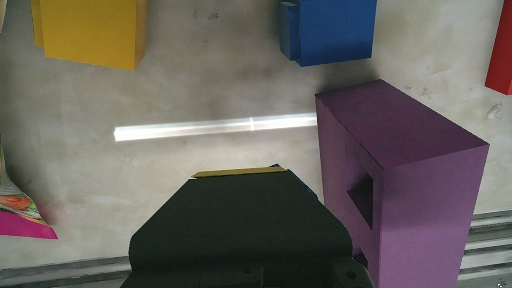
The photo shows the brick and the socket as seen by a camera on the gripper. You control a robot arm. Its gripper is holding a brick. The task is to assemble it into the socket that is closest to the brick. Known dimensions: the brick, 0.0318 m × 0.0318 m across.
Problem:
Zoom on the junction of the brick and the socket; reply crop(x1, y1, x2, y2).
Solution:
crop(260, 120, 420, 280)
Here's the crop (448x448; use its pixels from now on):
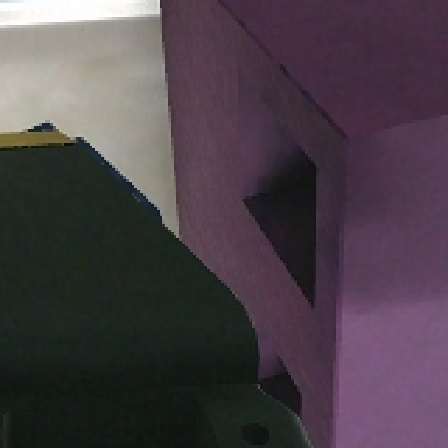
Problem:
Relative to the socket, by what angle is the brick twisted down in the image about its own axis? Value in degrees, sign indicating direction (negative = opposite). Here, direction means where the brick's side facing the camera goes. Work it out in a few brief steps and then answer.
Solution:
Across its leading end, its midline runs from (72, 182) to (158, 269)
Matched to the socket, that would run from (71, 188) to (159, 262)
So it's rolled about 7° down in the image
Answer: 7
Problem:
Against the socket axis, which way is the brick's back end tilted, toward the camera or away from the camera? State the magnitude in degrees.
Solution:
Toward, 21°
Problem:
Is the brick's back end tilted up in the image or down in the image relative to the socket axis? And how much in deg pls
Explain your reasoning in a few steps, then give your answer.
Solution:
Leading end at (112, 223)
10 mm back along its center line: (69, 242)
If it were straight, that would be at (61, 235)
The difference has a component of 8.7 px down in the image
At about 5.49 px/mm, that's 8.7 / 5.49 = 1.6 mm
Its back end leans asin(1.6 / 10) = 9° that way, so its leading end points up in the image
Answer: Down, 9°
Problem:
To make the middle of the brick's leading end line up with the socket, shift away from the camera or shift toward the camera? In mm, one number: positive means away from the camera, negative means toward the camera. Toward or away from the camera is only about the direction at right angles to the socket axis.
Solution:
-4.8
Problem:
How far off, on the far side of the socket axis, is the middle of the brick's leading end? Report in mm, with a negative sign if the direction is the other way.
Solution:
4.8
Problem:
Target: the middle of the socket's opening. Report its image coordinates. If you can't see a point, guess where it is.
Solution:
(274, 186)
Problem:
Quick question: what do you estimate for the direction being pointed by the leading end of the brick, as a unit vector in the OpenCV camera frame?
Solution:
[0.86, -0.28, 0.42]
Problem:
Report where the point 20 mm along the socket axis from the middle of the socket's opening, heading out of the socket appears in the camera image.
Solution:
(169, 210)
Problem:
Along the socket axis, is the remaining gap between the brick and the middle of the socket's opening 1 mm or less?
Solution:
No
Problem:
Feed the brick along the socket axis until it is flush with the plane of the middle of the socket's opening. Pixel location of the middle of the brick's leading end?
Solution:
(266, 186)
